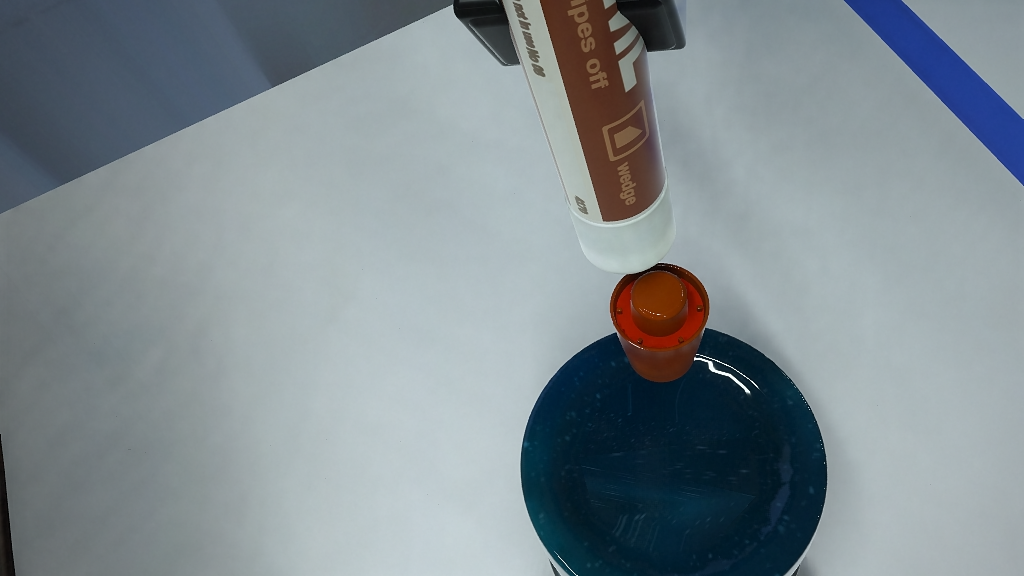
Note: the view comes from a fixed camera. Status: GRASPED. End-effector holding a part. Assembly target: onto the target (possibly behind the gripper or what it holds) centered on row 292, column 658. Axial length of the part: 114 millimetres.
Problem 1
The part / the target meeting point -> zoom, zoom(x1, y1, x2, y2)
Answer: zoom(500, 110, 750, 360)
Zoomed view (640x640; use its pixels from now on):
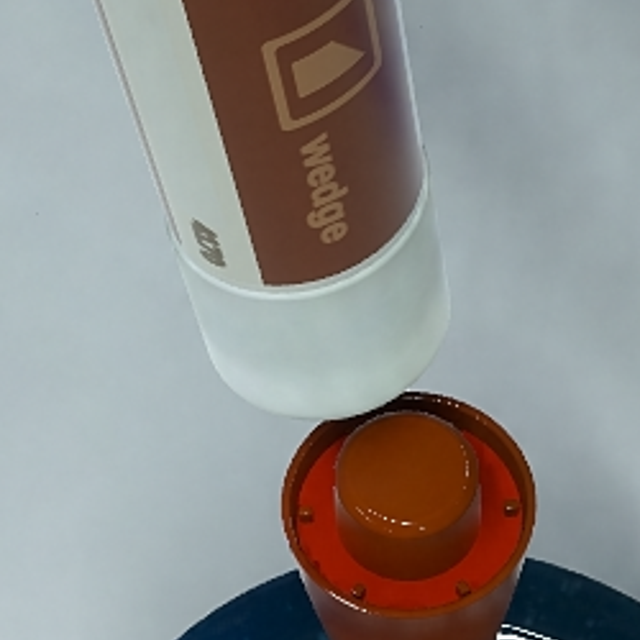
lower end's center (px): (326, 317)
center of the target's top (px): (405, 467)
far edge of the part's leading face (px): (320, 218)
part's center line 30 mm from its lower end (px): (261, 54)
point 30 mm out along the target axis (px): (395, 245)
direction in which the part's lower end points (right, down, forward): [0.25, 0.49, 0.84]
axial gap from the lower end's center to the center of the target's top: 3 mm
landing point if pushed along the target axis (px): (328, 340)
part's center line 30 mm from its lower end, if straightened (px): (300, 69)
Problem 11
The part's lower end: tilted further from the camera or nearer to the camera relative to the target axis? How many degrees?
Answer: nearer, 3°
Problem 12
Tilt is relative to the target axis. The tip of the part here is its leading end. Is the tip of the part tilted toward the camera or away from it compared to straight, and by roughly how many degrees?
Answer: Toward the camera, 3°
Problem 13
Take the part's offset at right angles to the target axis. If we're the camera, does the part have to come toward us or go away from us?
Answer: toward us
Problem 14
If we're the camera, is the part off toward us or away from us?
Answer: away from us
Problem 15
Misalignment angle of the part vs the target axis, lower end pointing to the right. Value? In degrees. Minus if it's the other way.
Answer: 4
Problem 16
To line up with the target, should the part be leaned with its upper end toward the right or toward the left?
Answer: Its upper end should be leaned toward the right.
